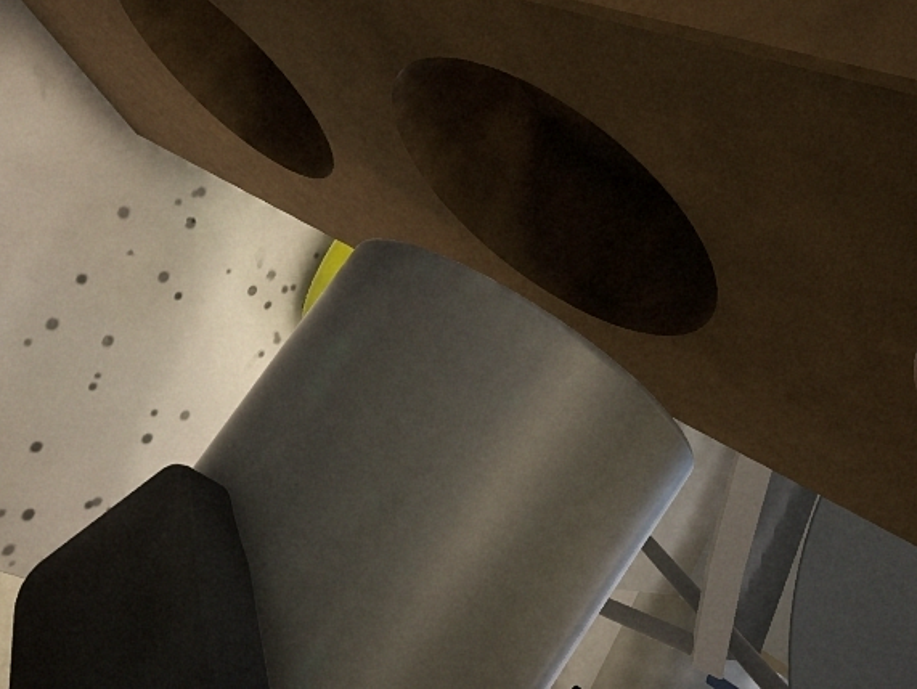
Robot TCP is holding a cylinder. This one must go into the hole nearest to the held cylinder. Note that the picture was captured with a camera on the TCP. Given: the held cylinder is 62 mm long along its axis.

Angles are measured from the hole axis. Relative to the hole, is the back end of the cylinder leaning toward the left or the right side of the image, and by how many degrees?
Toward the right side, 4 degrees
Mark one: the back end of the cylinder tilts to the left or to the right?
right
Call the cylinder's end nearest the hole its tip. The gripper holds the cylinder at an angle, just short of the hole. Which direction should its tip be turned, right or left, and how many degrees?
Right, 4 degrees
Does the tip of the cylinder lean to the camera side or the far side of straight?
It leans to the camera side, by 4°.
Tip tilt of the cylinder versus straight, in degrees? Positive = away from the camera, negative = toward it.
-4°
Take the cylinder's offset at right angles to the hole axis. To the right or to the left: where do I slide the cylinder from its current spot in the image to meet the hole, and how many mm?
To the left, 8.2 mm
